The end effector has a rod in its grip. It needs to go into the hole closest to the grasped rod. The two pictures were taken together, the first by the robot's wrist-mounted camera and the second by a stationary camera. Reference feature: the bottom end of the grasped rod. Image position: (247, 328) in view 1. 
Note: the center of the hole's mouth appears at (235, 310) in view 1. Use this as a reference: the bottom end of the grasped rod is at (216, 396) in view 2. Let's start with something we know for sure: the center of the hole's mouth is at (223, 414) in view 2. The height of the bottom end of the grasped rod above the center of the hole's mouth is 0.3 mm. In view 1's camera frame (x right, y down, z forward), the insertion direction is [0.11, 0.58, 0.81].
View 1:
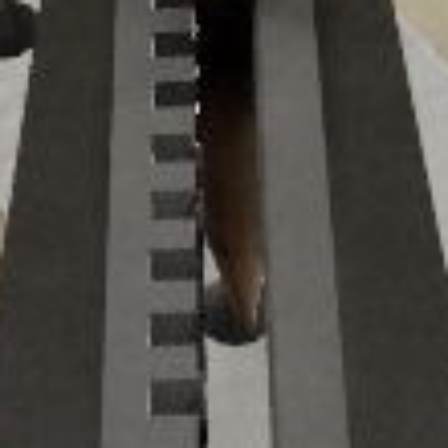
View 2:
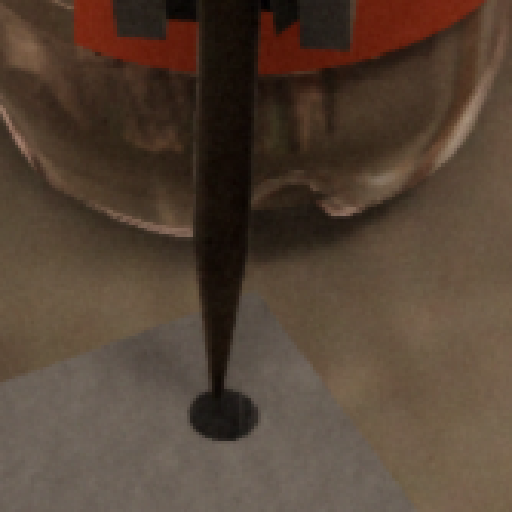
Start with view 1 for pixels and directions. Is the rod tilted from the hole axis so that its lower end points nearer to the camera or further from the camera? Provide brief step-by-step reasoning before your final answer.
If it were straight, the rod would be seen about 28° from end-on
It's seen about 24° from end-on
Its top leans 28 - 24 = 4° nearer to the camera, so its lower end points further from the camera
Final answer: Further

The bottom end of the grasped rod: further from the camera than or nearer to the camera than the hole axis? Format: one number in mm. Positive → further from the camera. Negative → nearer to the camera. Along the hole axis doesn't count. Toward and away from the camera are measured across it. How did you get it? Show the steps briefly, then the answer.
View 1: lower end at (247, 328), hole at (235, 310)
View 2: lower end at (216, 396), hole at (223, 414)
Let g be the gap along the axis, d the offset away from view 1's camera, and s the offset to the right in view 1
s ≈ 0.6 mm
In view 1 it looks -1.3 mm out along the axis: 0.48 g + 0.88 d = -1.3
In view 2 it looks 1.4 mm out along the axis: 0.67 g - 0.74 d = 1.4
Solving: g = 0.3 mm, d = -1.6 mm
Final answer: -1.6

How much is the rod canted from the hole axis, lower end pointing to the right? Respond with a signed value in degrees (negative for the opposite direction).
0
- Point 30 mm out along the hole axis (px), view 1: (206, 58)
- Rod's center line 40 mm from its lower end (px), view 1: (217, 16)
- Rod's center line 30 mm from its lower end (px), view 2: (226, 89)
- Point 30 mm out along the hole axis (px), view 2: (235, 128)
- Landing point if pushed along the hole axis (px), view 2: (216, 398)
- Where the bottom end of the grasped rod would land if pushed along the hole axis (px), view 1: (247, 330)

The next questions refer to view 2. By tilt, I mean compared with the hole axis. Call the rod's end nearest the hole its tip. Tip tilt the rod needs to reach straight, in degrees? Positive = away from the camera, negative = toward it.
+4°

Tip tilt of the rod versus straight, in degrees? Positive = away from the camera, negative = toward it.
-4°

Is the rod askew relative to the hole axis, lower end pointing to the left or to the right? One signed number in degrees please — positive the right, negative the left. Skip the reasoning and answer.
0
